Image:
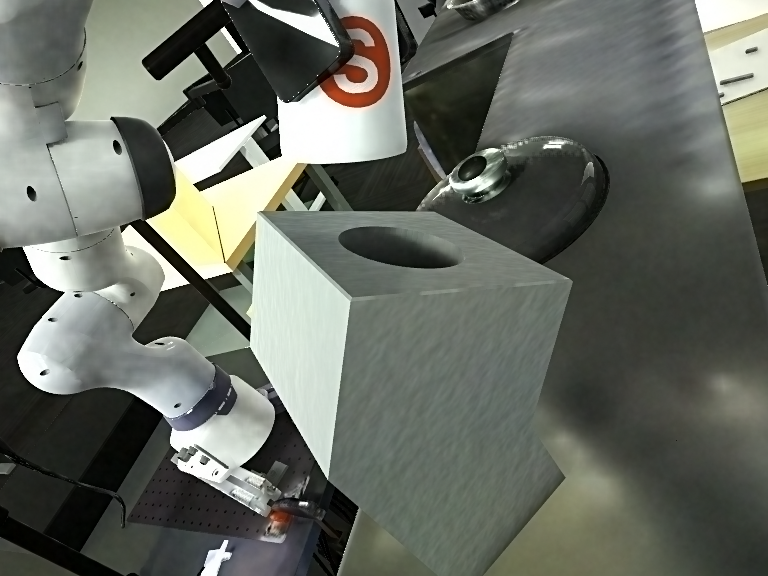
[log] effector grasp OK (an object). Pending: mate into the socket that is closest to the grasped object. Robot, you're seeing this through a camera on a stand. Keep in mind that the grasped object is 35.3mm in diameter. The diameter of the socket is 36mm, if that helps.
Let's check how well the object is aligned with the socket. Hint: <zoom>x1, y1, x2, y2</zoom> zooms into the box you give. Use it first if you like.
<zoom>130, 10, 520, 400</zoom>
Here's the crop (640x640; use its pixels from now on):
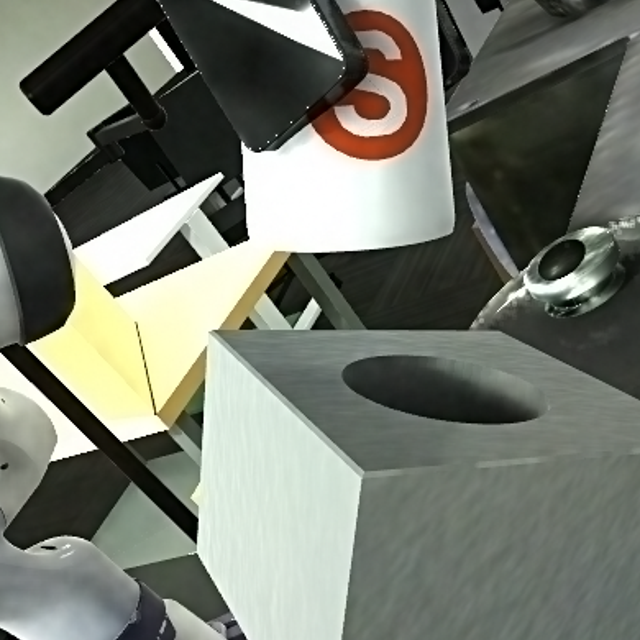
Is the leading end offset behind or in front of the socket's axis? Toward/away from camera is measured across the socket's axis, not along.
behind
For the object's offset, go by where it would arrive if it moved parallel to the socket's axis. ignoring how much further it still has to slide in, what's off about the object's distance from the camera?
it's too far
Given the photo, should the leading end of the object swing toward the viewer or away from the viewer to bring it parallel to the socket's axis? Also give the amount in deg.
0°
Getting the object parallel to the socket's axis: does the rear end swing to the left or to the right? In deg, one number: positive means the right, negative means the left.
11
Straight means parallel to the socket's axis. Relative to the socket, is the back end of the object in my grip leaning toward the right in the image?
No
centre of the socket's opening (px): (446, 386)
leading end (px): (353, 237)
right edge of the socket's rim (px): (549, 400)
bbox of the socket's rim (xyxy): [341, 355, 550, 424]
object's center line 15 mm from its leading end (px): (345, 145)
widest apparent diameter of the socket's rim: 211 px
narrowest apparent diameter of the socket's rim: 61 px
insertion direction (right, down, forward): [-0.14, 0.92, 0.37]
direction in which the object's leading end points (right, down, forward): [0.05, 0.93, 0.37]
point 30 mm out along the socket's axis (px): (474, 207)
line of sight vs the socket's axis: 73°
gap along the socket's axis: 21 mm
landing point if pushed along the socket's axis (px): (340, 355)
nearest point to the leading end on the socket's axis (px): (465, 262)
